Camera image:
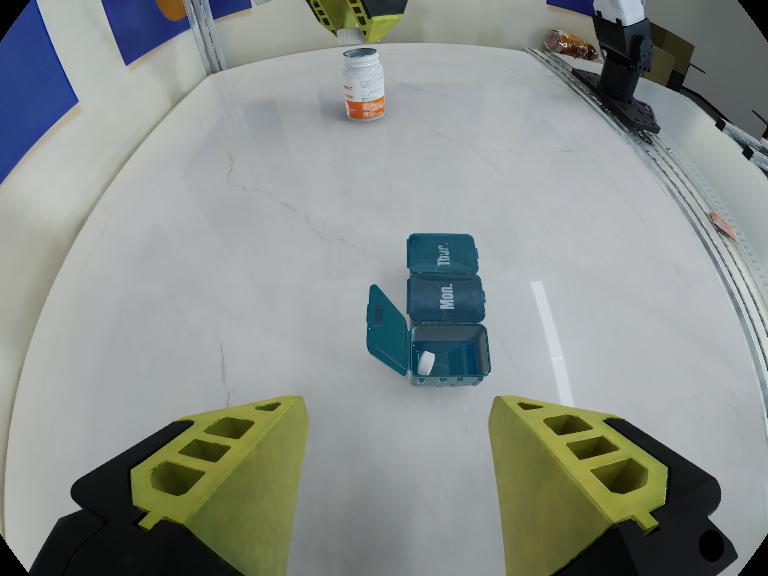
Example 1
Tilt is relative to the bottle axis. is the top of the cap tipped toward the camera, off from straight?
no
